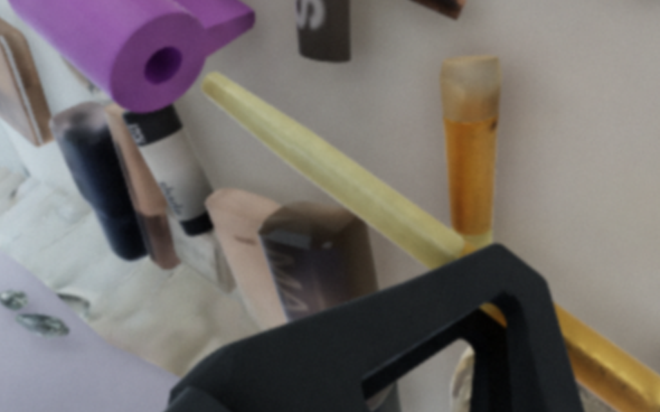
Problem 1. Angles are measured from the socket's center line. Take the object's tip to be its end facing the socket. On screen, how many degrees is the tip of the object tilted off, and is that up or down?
3°, down

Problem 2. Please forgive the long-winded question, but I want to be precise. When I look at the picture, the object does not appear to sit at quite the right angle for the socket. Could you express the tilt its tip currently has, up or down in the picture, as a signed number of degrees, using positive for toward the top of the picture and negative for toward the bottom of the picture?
-3°

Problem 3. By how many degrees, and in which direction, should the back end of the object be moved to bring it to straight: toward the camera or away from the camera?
2°, toward the camera

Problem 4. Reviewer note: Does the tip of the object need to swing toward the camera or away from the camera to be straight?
The tip needs to swing 2° away from the camera.

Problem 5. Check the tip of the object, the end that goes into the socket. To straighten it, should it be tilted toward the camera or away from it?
Away from it

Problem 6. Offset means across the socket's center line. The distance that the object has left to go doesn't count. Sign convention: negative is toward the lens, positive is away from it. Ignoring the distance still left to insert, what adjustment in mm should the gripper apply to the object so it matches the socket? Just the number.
-3.7

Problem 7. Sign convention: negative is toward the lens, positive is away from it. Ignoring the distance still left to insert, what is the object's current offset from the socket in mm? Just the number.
3.7

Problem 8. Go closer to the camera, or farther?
Closer.

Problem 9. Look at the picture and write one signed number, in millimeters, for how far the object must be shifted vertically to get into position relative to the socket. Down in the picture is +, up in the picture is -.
+4.4 mm

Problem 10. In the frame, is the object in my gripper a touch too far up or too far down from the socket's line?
up
